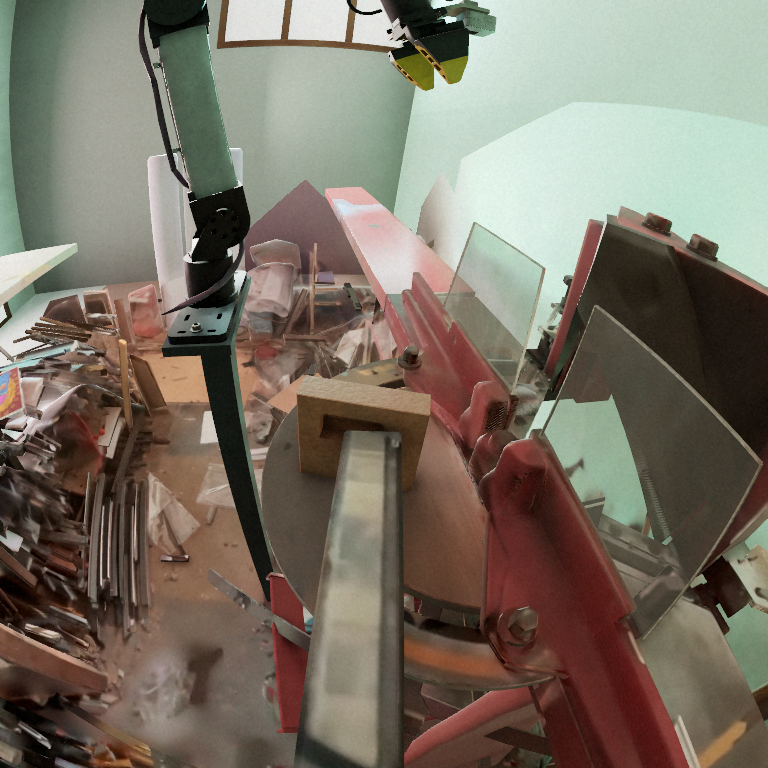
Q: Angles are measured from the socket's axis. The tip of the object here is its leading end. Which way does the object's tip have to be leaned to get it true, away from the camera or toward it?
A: Toward
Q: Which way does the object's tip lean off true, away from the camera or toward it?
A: Away
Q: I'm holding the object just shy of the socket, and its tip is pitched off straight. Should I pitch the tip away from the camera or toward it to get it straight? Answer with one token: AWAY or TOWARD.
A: TOWARD
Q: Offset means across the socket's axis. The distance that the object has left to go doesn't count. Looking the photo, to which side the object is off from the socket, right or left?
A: Right
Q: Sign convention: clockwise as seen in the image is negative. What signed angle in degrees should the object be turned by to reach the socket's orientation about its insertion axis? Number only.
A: -2
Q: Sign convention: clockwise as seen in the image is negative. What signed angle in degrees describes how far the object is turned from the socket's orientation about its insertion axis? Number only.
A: 2
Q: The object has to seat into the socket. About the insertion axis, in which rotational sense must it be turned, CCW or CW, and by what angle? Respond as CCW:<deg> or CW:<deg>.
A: CW:2
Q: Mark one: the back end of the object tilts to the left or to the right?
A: right
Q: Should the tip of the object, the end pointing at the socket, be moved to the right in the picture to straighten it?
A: Yes
